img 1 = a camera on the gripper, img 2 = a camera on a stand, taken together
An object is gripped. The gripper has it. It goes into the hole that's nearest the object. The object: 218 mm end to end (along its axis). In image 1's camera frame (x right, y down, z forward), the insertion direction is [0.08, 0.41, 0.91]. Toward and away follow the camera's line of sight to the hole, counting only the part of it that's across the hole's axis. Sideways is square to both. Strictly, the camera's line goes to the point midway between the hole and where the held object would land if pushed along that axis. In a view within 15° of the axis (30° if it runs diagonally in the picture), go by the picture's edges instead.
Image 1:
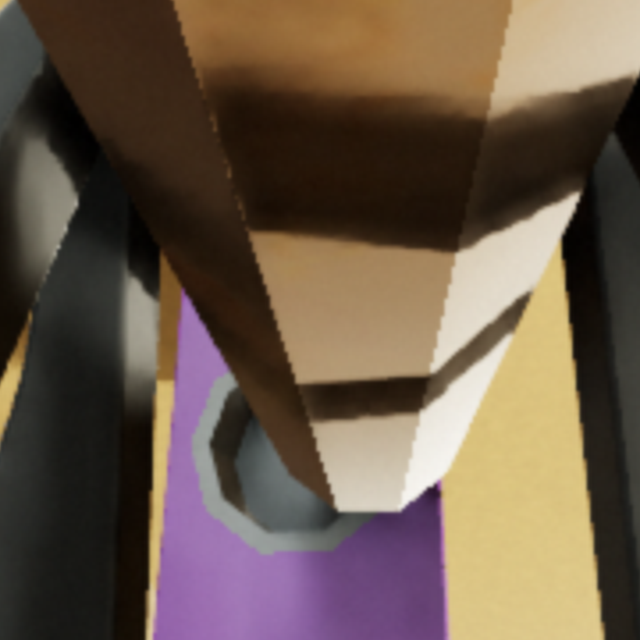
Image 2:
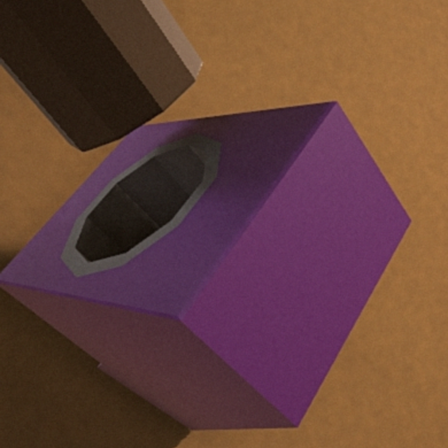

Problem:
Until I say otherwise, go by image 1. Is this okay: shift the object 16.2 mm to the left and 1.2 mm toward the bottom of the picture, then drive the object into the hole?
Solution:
Not yet. Tilt the object's tail end 5 degrees to the left, pivoting on its leading end. Then make that move, and slide it straight in.
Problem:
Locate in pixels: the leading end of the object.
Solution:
(367, 419)
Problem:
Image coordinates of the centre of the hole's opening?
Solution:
(297, 441)
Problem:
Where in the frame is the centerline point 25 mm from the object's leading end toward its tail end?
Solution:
(366, 384)
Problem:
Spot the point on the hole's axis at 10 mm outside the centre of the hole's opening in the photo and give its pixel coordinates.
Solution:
(288, 431)
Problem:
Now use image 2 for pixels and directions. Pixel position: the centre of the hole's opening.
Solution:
(141, 200)
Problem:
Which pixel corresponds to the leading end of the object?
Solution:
(138, 105)
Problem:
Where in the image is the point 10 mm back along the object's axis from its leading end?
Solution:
(110, 68)
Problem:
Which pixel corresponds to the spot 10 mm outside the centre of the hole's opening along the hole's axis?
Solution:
(111, 169)
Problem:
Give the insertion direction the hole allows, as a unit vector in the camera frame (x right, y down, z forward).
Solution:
[0.46, 0.65, 0.60]
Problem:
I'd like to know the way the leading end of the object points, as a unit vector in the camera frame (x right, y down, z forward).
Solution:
[0.43, 0.71, 0.55]
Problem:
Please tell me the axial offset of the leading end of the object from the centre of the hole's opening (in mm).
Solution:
14.9 mm
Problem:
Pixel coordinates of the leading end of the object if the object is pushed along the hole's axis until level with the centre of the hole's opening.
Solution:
(179, 152)
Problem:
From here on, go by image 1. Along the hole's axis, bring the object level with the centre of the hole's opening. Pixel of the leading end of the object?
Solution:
(373, 434)
